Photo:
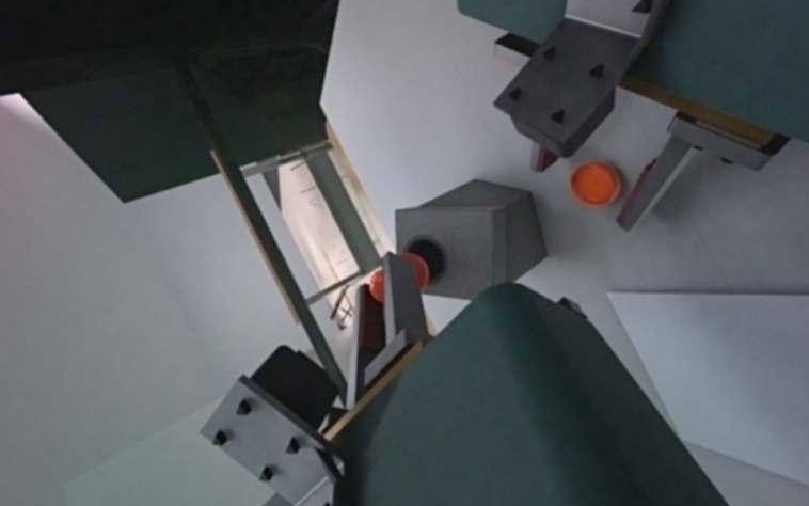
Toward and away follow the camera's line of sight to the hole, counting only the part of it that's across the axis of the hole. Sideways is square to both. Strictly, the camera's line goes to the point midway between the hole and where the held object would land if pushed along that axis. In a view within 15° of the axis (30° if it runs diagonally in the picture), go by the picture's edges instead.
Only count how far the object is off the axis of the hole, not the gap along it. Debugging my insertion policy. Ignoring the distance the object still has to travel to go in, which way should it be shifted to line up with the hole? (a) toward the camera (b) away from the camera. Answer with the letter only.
a

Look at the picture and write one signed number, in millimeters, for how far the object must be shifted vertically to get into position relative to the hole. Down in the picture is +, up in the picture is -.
-3.3 mm
